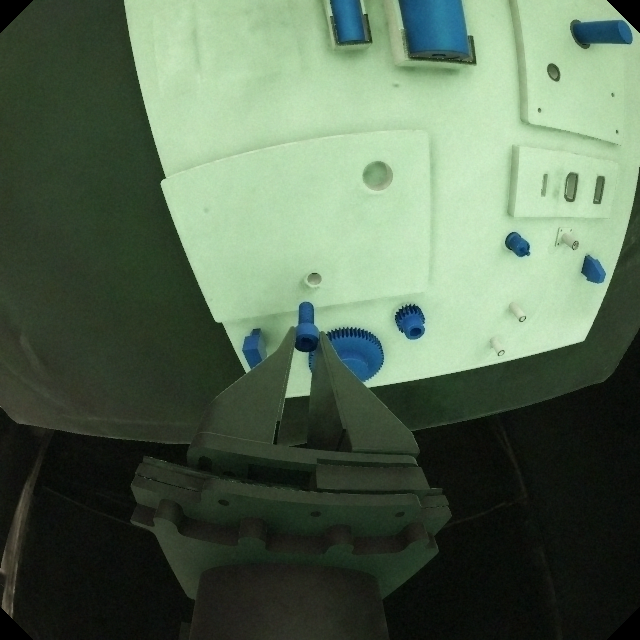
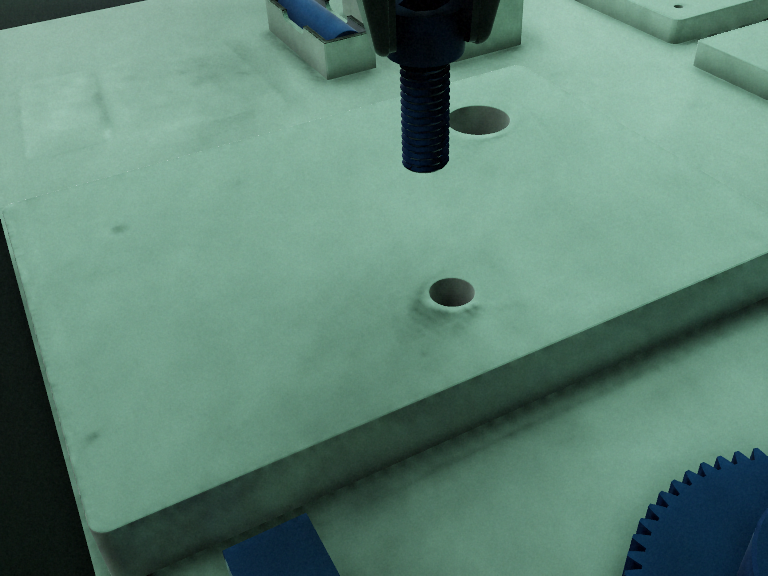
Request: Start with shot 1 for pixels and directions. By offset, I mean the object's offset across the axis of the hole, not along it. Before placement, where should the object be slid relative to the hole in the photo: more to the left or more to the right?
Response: It should be slid more to the right.
